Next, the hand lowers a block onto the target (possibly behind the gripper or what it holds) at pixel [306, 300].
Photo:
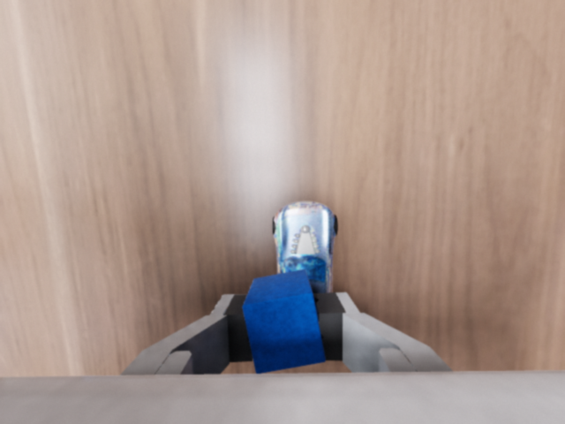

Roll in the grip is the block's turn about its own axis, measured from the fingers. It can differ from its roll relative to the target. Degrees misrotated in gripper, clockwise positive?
-10°
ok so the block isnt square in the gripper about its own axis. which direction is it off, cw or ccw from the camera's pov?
ccw
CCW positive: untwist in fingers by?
-10°
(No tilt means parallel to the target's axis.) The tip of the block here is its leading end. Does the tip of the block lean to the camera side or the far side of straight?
It leans to the far side, by 4°.
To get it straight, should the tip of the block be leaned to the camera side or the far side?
Lean it 4° to the camera side.
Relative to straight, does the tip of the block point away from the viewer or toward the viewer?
away
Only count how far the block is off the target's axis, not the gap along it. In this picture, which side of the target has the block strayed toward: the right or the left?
It has strayed toward the left.
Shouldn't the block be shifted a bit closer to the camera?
No
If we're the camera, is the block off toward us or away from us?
toward us
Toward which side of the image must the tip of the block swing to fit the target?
Right
